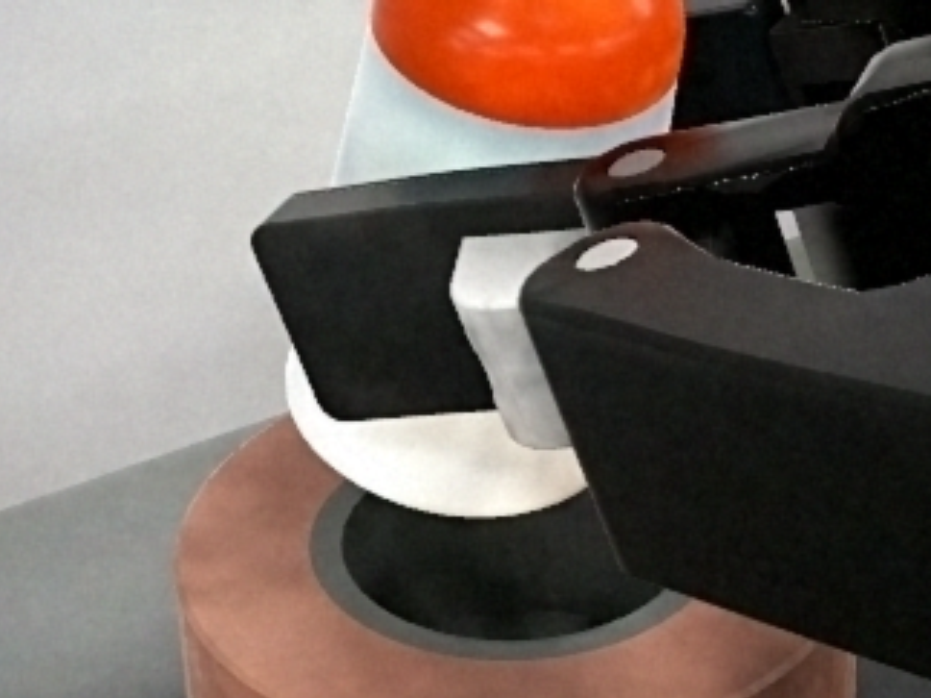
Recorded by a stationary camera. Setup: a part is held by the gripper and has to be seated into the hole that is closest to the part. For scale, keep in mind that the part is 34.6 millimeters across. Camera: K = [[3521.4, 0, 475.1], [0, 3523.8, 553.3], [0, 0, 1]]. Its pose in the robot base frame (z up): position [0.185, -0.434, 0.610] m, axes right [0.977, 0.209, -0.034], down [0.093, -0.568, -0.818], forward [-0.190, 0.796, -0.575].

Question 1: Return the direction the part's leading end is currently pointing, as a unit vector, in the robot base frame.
[-0.21, 0.08, -0.97]
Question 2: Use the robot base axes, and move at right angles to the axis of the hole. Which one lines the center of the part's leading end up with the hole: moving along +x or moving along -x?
+x
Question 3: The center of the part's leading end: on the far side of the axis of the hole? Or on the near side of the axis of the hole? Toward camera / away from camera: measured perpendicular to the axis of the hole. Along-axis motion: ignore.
far side
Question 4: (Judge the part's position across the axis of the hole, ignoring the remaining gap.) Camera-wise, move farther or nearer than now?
Nearer
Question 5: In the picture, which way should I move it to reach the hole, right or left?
right
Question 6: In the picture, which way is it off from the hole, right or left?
left
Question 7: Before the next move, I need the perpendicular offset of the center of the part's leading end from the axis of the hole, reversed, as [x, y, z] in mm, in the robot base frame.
[7.7, -6.9, 0.0]
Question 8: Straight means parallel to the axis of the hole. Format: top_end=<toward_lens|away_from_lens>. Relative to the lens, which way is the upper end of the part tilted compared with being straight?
top_end=toward_lens
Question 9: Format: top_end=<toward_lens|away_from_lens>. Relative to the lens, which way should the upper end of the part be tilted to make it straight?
top_end=away_from_lens
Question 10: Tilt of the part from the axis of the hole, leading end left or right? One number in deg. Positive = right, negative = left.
-11
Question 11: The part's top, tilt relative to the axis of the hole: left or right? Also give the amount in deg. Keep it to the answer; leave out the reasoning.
right, 11°
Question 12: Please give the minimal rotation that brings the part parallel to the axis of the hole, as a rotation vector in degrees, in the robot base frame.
[-5, -12, 0]
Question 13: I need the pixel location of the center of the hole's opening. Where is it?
[515, 536]
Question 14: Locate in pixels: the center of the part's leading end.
[452, 412]
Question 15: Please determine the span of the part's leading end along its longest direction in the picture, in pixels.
336 px
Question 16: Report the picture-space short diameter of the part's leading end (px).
214 px
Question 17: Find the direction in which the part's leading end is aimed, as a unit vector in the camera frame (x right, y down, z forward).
[-0.15, 0.73, 0.67]
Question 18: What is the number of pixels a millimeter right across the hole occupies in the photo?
9.9
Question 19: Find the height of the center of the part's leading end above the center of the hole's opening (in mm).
9.8 mm
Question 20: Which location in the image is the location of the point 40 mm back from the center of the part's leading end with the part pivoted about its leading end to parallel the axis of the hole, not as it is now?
[436, 56]
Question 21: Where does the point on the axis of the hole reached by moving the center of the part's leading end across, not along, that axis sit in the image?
[512, 455]
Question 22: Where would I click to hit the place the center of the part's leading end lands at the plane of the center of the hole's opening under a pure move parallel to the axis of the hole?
[456, 492]
